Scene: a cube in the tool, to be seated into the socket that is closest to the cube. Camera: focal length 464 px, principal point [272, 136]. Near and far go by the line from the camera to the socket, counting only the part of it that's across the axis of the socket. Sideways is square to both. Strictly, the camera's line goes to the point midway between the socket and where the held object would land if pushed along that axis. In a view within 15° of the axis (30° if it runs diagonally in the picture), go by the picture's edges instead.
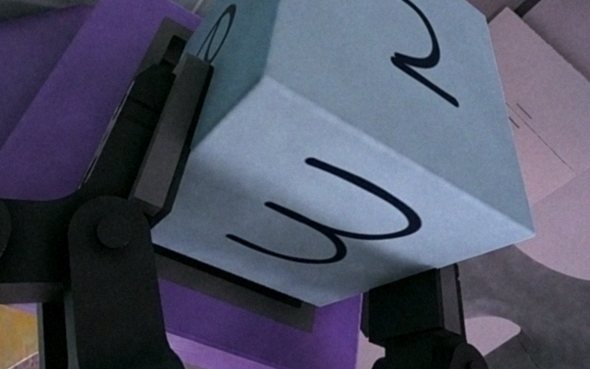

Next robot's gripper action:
Tilt the cube's tail end 5 deg to the near side, pivoting on its leading end. Shift the cube 4.5 mm toward the top of the picture. Then push it straight in.

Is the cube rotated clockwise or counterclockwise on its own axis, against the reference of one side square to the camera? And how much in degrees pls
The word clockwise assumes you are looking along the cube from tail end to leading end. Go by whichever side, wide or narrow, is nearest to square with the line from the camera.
32 deg counterclockwise
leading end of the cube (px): [248, 166]
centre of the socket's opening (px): [232, 162]
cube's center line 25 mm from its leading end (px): [293, 130]
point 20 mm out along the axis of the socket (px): [262, 135]
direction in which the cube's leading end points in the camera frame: [-0.55, 0.46, 0.70]
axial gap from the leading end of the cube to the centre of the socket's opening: 3.7 mm
